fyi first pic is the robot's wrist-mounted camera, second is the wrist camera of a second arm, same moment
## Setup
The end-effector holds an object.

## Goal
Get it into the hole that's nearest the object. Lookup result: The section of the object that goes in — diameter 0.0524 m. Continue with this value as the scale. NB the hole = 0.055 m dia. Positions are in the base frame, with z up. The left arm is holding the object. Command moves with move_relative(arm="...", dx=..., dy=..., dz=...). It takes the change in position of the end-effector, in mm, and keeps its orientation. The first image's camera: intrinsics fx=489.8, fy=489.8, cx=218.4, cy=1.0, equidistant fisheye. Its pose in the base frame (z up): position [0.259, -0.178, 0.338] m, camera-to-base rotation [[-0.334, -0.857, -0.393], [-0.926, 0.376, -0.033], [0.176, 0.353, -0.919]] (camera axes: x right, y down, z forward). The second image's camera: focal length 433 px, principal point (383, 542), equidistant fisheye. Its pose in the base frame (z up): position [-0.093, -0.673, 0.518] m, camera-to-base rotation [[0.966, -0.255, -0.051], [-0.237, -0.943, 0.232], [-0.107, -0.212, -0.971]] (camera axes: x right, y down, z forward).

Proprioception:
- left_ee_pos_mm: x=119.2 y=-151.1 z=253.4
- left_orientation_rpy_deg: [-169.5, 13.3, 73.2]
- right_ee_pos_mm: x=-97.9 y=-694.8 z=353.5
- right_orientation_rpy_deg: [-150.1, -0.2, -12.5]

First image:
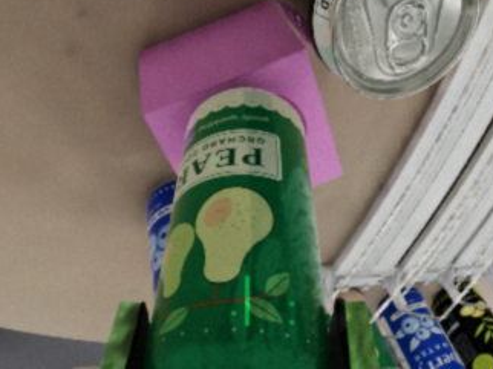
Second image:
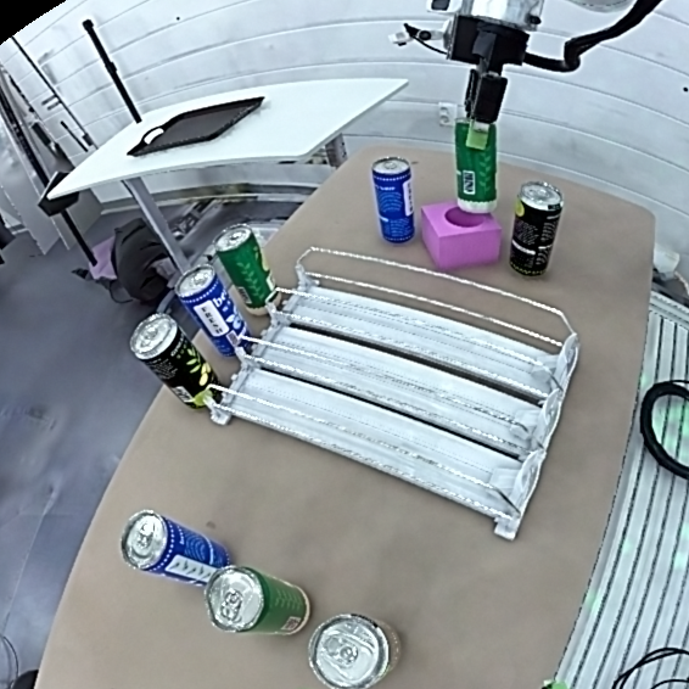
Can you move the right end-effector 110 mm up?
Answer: move_relative(arm="right", dx=0.0, dy=0.0, dz=110.0)

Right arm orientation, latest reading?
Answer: [-150.1, -0.2, -12.5]
